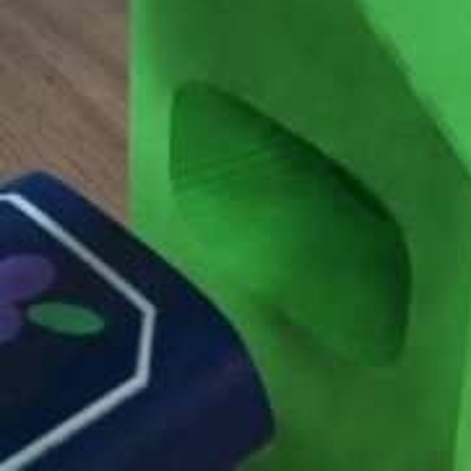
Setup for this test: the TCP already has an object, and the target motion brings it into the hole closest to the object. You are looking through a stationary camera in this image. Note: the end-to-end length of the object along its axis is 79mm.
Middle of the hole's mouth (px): (279, 219)
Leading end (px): (151, 298)
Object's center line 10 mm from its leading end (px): (50, 359)
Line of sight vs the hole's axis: 61°
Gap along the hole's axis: 11.8 mm
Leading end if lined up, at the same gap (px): (169, 257)
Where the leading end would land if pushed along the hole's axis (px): (260, 257)

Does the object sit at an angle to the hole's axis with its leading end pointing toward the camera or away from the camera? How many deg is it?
Toward, 10°

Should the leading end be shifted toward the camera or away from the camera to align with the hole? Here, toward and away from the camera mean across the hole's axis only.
Toward

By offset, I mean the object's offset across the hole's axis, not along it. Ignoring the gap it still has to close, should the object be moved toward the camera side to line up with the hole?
Yes

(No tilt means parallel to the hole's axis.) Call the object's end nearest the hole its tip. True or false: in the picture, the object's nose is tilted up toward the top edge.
True

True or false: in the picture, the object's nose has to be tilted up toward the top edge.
False
